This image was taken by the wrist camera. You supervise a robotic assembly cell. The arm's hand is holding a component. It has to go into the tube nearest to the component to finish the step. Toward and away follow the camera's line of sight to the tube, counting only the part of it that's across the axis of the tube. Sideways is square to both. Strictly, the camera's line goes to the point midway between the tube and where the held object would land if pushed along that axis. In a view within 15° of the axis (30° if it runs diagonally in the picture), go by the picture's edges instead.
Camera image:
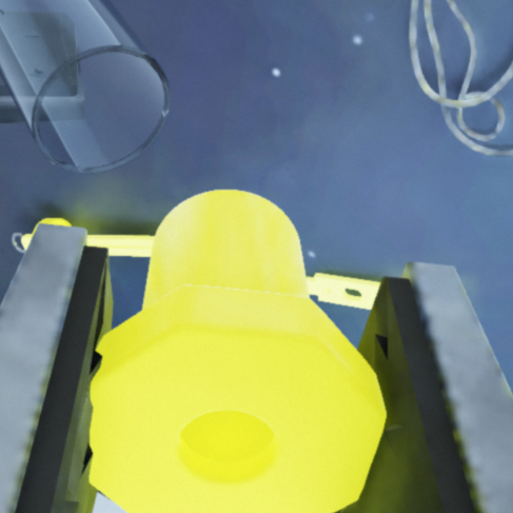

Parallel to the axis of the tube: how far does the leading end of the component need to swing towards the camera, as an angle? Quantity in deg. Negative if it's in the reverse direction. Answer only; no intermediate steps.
25
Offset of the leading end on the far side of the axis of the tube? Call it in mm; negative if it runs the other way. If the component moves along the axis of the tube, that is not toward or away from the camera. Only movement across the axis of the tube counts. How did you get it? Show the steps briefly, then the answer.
Leading end at [226, 254], tube at [104, 114]
Gap along the axis ≈ 28.3 mm
Pushed straight in, it lands at [129, 110]
Its miss has a component of 10.2 px farther from the camera
Scale that way ≈ 6.17 px/mm
Offset = 10.2 / 6.17 = 1.7 mm
Answer: 1.7
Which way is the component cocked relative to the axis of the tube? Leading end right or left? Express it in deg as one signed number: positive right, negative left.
18
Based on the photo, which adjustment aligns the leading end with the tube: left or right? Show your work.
Leading end at [226, 254], tube at [104, 114]
Gap along the axis ≈ 28.3 mm
Pushed straight in, it lands at [129, 110]
Its miss has a component of 23.0 px right
Scale that way ≈ 7.77 px/mm
Offset = 23.0 / 7.77 = 3.0 mm
Answer: left
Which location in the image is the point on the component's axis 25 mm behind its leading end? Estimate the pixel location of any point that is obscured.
[227, 417]
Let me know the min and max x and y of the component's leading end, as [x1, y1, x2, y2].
[152, 187, 300, 313]
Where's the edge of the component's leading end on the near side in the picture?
[198, 192]
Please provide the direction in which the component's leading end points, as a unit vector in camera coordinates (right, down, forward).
[0.03, -0.57, 0.82]
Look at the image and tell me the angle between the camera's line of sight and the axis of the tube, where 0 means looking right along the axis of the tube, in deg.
39°
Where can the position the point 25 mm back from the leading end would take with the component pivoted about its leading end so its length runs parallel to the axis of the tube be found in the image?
[351, 439]
